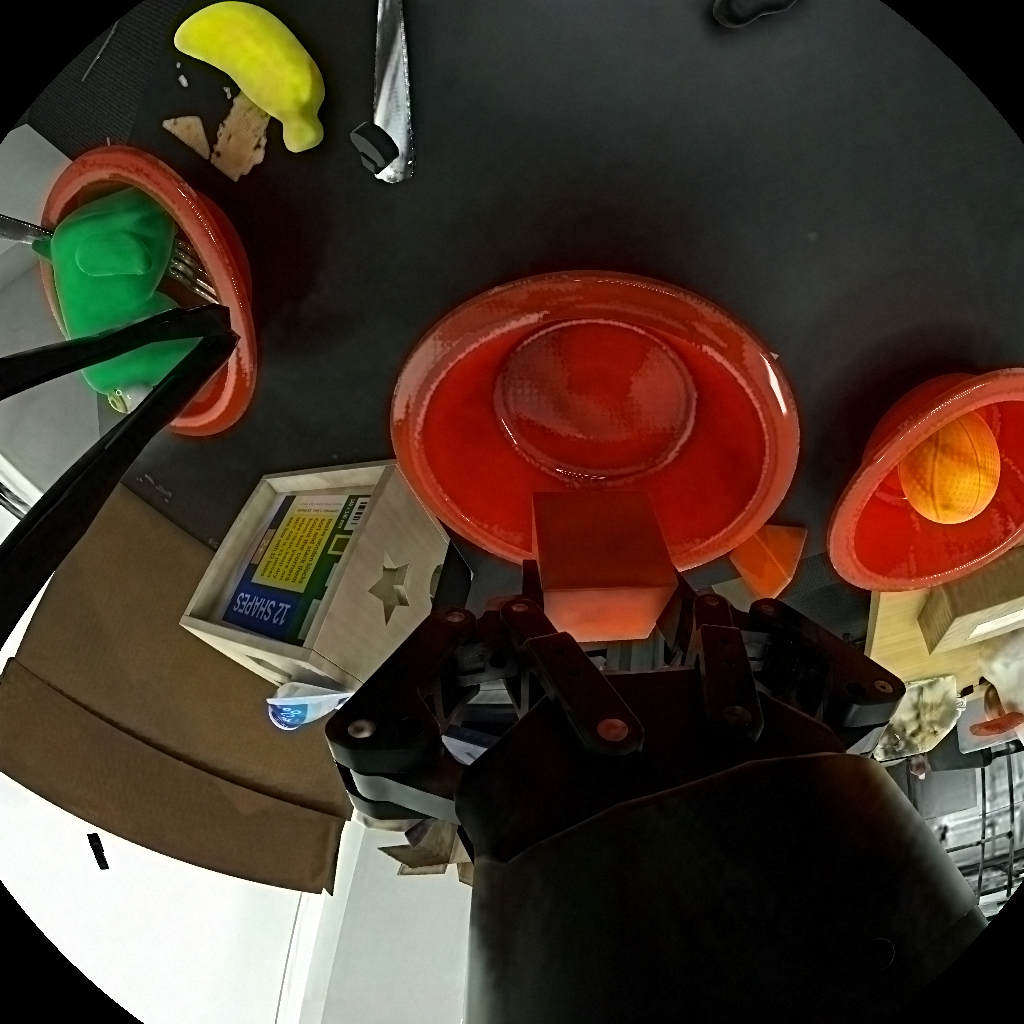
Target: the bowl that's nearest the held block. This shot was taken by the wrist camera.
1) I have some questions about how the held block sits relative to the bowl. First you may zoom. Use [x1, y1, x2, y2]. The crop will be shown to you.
[260, 170, 830, 740]
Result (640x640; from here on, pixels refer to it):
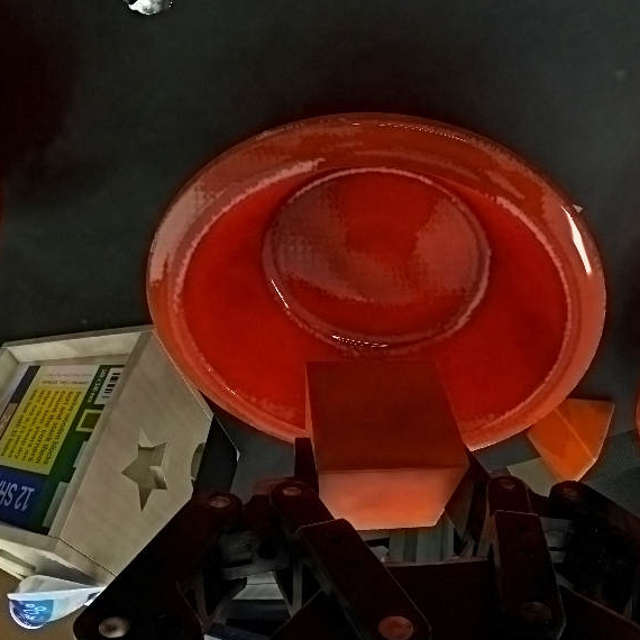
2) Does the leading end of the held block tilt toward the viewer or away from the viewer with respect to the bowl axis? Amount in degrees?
1° away
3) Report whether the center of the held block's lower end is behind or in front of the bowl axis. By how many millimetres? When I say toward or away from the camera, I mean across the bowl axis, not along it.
15.5 mm behind
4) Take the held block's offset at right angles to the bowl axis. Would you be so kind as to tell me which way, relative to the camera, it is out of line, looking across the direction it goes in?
Away from the camera
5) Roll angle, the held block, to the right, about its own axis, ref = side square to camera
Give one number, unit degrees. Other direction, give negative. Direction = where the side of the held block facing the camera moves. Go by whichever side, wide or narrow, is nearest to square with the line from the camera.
+10
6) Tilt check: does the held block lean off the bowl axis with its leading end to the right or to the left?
left
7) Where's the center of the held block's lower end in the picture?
x=365, y=399
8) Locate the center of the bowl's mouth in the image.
x=368, y=346
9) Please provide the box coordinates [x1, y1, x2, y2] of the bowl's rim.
[179, 166, 568, 448]
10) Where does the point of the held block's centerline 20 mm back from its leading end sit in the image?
x=370, y=443
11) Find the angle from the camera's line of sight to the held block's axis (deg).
54
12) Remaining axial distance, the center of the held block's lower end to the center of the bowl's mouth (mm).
13.2 mm
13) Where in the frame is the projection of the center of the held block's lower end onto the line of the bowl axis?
x=366, y=373
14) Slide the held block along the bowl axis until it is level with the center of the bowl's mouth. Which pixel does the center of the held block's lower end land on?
x=368, y=372
